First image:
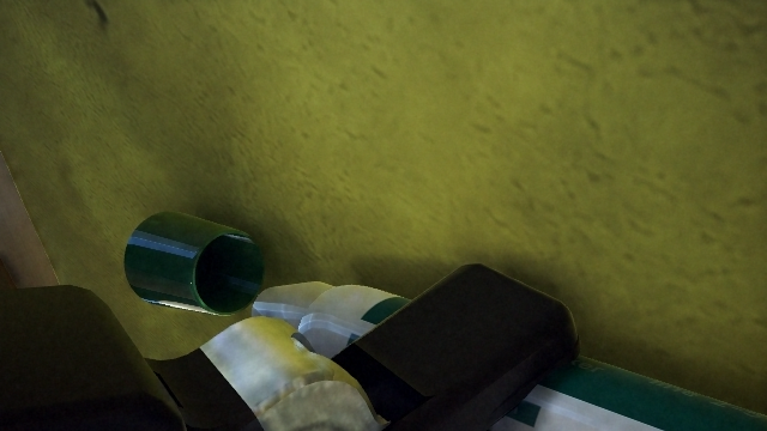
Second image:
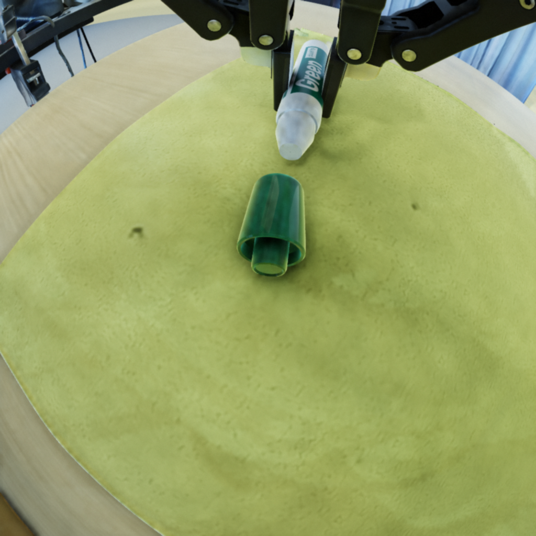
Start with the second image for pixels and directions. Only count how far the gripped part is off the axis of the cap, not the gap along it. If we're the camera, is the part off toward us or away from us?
toward us
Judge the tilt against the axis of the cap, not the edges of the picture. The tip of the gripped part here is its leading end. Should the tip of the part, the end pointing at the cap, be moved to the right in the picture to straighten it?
Yes
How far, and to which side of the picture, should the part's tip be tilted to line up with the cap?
5° to the right
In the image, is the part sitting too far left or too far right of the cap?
Right
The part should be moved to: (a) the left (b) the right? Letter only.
a
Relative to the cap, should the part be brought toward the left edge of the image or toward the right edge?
It should be brought toward the left edge.
